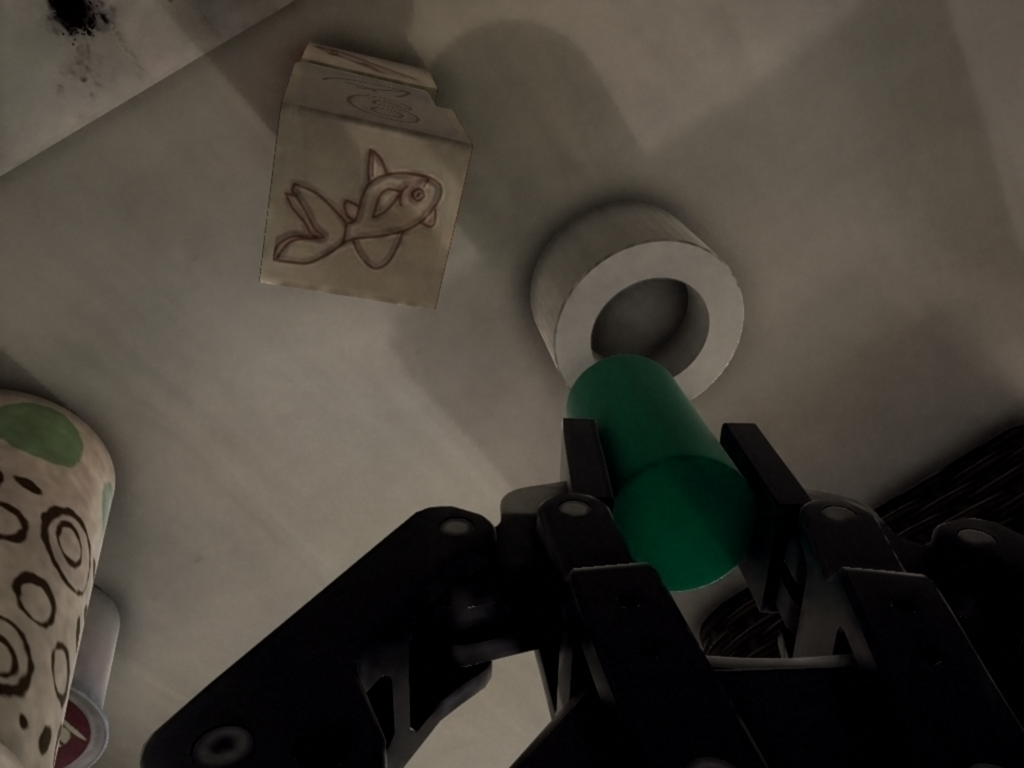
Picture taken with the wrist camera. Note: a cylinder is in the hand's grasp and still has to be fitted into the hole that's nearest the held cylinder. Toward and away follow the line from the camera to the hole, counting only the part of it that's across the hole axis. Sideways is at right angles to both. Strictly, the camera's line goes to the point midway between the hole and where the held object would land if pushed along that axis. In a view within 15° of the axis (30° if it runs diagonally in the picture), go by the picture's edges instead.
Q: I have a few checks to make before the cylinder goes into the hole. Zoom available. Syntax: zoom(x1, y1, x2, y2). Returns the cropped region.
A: zoom(310, 120, 860, 670)
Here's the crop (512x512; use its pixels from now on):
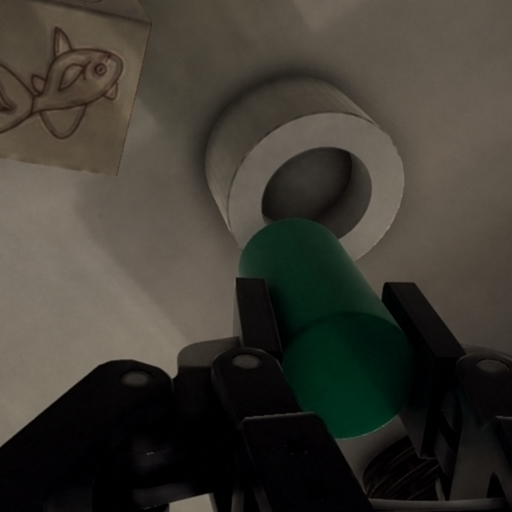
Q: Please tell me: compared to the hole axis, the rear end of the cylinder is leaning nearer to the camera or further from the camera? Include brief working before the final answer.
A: Leading end at (291, 267)
50 mm back along its center line: (329, 356)
If it were straight, that would be at (359, 387)
The difference has a component of 38.0 px nearer to the camera
At about 3.48 px/mm, that's 38.0 / 3.48 = 10.9 mm
Its rear end leans asin(10.9 / 50) = 13° that way, so its leading end points further from the camera
Final answer: Nearer
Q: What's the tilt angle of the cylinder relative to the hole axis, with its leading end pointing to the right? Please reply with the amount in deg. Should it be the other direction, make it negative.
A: 2
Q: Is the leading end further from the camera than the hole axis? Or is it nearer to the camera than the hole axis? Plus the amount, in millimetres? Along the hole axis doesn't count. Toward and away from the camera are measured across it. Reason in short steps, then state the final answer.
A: Leading end at (291, 267), hole at (317, 199)
Gap along the axis ≈ 21.3 mm
Pushed straight in, it lands at (270, 230)
Its miss has a component of 0.8 px further from the camera
Scale that way ≈ 2.87 px/mm
Offset = 0.8 / 2.87 = 0.3 mm
Final answer: Further, 0.3 mm
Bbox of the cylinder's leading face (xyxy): [238, 217, 344, 314]
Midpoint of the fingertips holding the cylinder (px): (319, 320)
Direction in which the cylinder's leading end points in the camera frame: [-0.03, -0.35, 0.94]
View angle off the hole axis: 33°
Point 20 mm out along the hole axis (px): (340, 231)
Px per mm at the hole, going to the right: 3.5
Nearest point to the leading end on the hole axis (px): (342, 234)
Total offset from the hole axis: 16.2 mm
